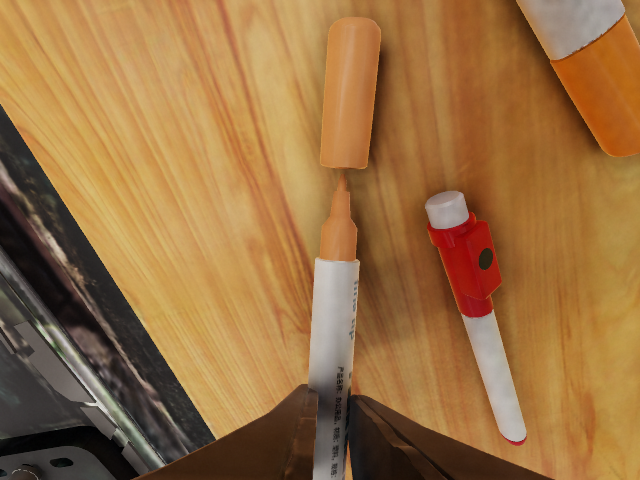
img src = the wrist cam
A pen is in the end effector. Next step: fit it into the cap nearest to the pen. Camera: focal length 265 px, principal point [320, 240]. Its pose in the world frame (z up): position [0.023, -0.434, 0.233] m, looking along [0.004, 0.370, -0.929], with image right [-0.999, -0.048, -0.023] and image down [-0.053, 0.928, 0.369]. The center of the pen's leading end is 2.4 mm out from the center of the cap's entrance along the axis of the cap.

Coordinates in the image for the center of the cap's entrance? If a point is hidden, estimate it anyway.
[343, 166]
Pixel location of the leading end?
[342, 174]
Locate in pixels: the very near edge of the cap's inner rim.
[343, 168]
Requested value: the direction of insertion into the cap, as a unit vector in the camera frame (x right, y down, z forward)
[0.06, -0.93, -0.37]
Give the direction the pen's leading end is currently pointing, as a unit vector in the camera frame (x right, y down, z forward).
[0.06, -1.00, -0.05]
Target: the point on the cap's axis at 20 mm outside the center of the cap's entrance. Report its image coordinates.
[337, 235]
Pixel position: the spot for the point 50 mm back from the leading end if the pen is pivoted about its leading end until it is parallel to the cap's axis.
[330, 318]
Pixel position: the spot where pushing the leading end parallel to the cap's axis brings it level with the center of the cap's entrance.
[343, 165]
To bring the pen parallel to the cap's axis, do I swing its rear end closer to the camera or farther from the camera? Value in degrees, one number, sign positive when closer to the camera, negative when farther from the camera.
-19
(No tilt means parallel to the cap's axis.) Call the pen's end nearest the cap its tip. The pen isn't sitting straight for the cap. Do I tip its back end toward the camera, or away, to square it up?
Away
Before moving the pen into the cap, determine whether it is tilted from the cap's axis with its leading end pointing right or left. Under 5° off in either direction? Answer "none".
none
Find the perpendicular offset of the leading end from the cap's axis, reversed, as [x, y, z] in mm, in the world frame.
[0.2, 0.0, 2.2]
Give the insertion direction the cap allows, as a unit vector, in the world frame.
[-0.01, -1.00, 0.00]
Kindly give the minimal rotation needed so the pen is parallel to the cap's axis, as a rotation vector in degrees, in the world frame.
[-19, 0, 0]
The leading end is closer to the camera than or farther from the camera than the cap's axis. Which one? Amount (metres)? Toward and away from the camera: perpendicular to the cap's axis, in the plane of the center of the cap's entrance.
Hard to tell from this view: somewhere between 0.0050 m closer and 0.0060 m farther. A closer look or another angle would help.
